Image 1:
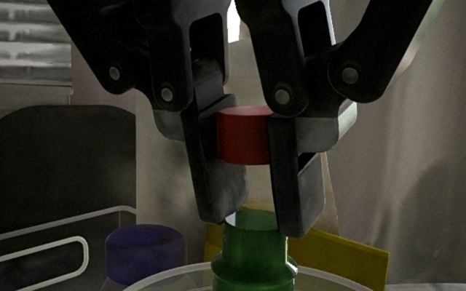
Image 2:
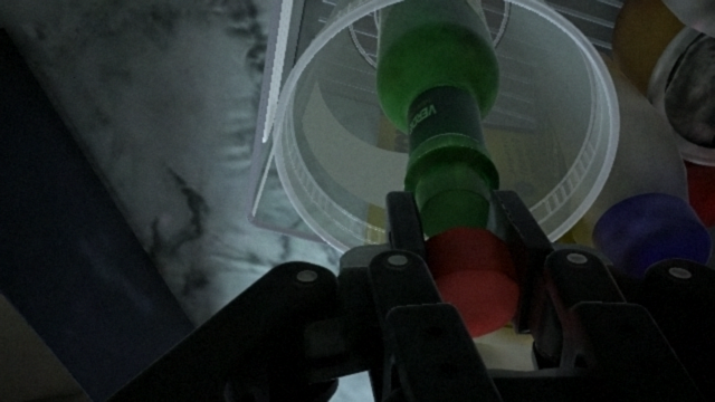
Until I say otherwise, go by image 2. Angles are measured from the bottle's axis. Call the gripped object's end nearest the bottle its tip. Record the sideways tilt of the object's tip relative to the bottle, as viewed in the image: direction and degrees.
Left, 4.6°

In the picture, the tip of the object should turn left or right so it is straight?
right

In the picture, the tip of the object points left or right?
left

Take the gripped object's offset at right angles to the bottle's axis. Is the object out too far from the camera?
No

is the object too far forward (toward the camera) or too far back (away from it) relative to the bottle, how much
too far forward, 3 mm
